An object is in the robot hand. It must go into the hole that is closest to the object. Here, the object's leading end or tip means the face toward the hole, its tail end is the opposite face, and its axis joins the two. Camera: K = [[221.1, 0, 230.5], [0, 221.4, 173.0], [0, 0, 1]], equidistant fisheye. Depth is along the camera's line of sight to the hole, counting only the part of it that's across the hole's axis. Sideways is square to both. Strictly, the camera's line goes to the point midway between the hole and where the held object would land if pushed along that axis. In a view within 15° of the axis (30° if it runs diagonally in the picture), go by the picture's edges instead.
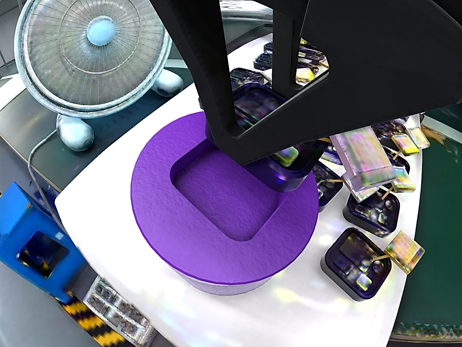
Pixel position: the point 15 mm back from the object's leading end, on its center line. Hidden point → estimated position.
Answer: [274, 116]
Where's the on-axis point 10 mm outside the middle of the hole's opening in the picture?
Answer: [234, 170]
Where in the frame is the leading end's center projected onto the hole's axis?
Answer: [238, 161]
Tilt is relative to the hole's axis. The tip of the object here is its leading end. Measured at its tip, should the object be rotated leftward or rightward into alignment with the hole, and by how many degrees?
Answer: Leftward, 3°
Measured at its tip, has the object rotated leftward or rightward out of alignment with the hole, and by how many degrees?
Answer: Rightward, 3°
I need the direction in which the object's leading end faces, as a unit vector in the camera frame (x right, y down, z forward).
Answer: [-0.14, 0.53, 0.84]
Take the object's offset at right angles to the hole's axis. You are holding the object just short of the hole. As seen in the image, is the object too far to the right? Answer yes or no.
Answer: Yes
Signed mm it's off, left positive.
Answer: -6.9 mm
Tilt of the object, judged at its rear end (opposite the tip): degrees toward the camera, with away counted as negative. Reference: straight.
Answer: -2°
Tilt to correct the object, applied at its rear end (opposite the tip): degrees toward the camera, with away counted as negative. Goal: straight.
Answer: 2°
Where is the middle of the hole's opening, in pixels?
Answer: [230, 181]
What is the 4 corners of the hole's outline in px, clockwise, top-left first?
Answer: [160, 173], [221, 127], [295, 187], [243, 250]
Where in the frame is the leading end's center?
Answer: [265, 140]
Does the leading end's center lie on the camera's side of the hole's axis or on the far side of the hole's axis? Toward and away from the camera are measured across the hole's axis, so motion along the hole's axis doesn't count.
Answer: far side
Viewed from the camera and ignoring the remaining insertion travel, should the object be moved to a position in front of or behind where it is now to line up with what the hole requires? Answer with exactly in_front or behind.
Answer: in_front
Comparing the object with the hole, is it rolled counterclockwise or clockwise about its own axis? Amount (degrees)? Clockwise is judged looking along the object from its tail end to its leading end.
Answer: 0 deg
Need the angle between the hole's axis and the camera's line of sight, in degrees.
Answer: 29
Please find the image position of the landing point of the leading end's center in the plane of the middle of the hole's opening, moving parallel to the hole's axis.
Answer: [255, 160]
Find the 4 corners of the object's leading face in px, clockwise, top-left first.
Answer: [195, 132], [249, 96], [325, 148], [286, 203]
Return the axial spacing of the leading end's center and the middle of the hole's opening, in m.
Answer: 0.0174
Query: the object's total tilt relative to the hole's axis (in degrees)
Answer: 4
